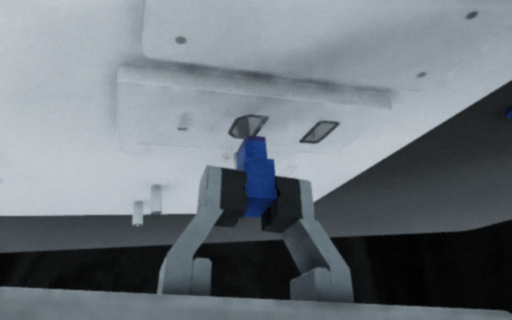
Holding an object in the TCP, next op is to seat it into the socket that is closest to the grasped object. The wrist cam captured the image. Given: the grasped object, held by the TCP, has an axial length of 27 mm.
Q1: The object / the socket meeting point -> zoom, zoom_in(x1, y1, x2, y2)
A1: zoom_in(180, 80, 370, 270)
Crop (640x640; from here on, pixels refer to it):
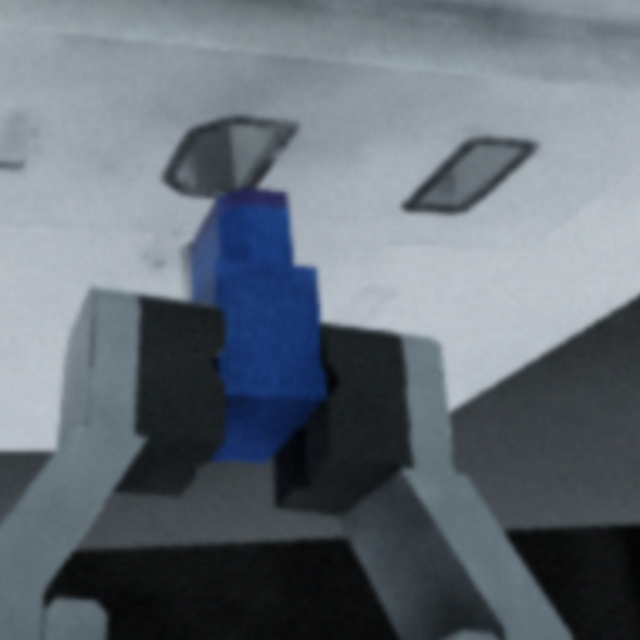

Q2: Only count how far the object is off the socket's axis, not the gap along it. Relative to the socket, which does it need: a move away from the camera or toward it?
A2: away

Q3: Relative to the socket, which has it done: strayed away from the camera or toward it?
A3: toward

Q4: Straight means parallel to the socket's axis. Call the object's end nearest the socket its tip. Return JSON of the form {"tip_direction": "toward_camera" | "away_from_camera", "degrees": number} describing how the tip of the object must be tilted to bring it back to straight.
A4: {"tip_direction": "toward_camera", "degrees": 6}

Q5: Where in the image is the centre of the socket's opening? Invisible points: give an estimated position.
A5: (224, 159)

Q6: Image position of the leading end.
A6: (233, 224)

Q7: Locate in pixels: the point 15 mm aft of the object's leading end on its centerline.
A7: (243, 333)

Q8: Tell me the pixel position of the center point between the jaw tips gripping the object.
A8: (250, 324)

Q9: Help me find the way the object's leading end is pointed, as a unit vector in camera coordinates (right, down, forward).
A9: [-0.08, -0.88, 0.46]

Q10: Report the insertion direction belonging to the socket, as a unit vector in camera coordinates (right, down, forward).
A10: [-0.10, -0.92, 0.37]

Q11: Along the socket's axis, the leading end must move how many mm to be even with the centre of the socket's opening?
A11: 13 mm
